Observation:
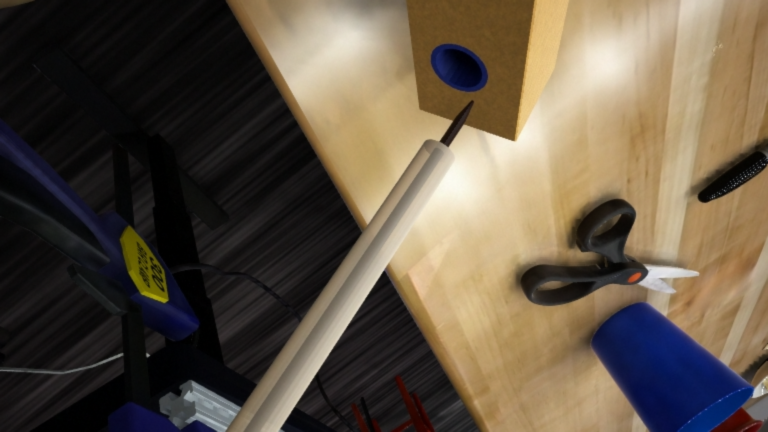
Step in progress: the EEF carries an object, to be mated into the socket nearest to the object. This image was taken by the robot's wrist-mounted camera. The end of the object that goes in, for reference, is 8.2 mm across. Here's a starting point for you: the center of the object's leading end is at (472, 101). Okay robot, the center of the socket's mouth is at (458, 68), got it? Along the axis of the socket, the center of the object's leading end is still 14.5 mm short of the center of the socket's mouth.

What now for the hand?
Swing the object's rear end 3° right and 2° toward the camera, pivoting on its leading end. Move the object 7.3 mm left and 10.6 mm away from the camera. Then slide it straight in.
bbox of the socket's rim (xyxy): [435, 48, 482, 87]
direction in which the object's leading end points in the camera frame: [0.53, -0.78, 0.31]
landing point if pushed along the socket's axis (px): (497, 59)
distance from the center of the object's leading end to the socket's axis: 12.9 mm
